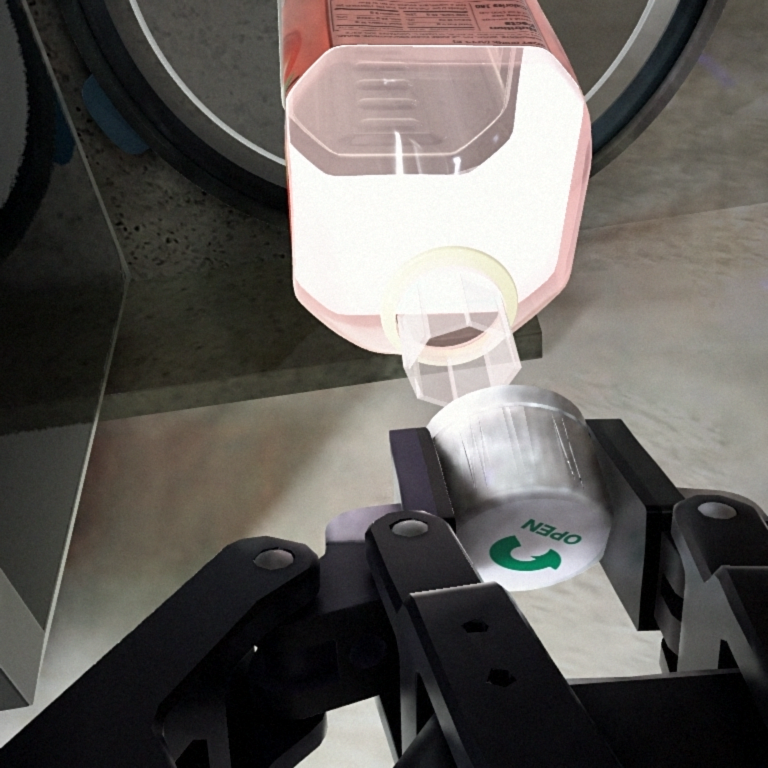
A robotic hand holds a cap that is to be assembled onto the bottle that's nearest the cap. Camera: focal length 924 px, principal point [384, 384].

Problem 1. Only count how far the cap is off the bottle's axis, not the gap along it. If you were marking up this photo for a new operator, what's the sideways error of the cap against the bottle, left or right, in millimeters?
Right, 4.3 mm

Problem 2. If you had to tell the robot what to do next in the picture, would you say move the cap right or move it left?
I'd say move it left.

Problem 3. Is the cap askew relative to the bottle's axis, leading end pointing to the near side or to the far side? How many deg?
3° to the near side

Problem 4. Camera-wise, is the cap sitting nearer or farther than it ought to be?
nearer
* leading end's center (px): [501, 441]
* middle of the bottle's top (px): [463, 367]
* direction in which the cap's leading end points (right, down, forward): [-0.07, -0.71, 0.70]
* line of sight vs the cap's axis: 50°
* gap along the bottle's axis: 29.8 mm
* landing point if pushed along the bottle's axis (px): [478, 339]
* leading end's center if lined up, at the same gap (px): [483, 470]
